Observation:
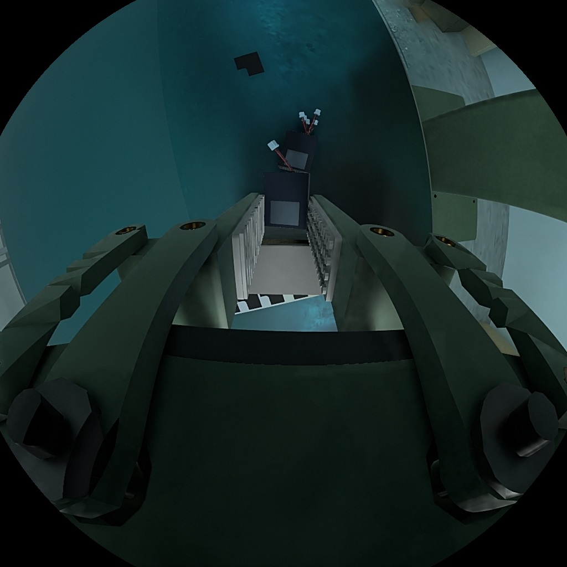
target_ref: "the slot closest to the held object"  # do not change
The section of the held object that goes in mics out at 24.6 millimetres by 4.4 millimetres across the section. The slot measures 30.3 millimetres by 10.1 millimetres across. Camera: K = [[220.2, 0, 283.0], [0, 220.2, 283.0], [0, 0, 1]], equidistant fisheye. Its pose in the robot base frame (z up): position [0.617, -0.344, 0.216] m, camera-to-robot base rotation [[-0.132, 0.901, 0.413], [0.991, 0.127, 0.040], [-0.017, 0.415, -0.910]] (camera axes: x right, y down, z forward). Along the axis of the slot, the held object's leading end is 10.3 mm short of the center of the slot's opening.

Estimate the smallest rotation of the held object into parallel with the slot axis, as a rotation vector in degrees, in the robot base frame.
[0, -2, 1]
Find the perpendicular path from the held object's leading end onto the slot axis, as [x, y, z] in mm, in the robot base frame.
[0.0, 0.4, -7.8]
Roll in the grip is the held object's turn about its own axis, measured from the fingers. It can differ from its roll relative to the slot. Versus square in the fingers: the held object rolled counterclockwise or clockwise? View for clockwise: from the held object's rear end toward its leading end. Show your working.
Across its leading end, its midline runs from (264, 225) to (306, 229)
Square in the fingers, that would run from (263, 226) to (307, 227)
So it's rolled about 16° clockwise
Final answer: clockwise
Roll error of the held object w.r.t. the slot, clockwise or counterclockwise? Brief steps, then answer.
Across its leading end, its midline runs from (264, 225) to (306, 229)
Matched to the slot, that would run from (263, 226) to (307, 227)
So it's rolled about 16° clockwise
Final answer: clockwise
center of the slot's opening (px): (285, 241)
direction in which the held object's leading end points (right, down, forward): [-0.03, 0.90, 0.44]
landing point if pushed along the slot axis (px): (284, 244)
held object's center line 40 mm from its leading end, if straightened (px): (286, 155)
